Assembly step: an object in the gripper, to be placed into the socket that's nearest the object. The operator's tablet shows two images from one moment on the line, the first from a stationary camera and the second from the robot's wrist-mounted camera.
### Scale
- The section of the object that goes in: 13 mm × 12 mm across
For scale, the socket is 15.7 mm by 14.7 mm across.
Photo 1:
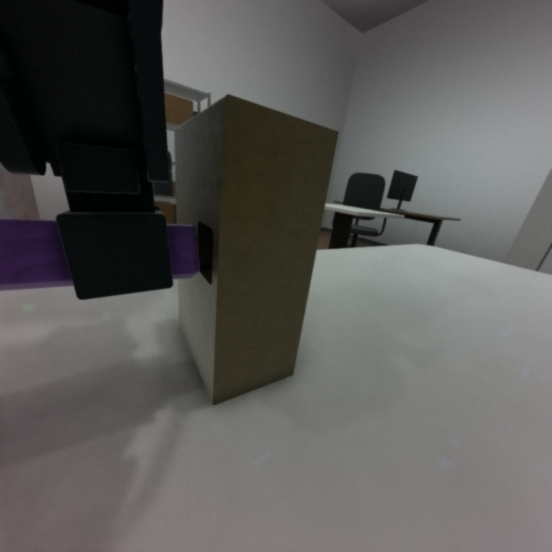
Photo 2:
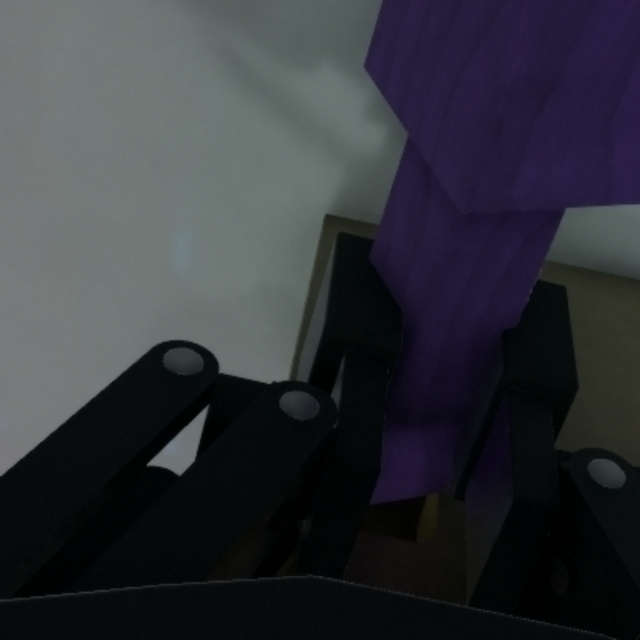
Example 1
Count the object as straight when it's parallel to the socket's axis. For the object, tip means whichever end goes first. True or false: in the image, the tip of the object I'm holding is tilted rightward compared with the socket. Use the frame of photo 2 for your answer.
False

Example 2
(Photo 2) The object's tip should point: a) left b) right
b

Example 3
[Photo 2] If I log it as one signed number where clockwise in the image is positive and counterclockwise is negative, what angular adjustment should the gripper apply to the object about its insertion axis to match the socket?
28°

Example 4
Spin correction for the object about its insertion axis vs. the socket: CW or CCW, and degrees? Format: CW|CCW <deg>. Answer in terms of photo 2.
CW 28
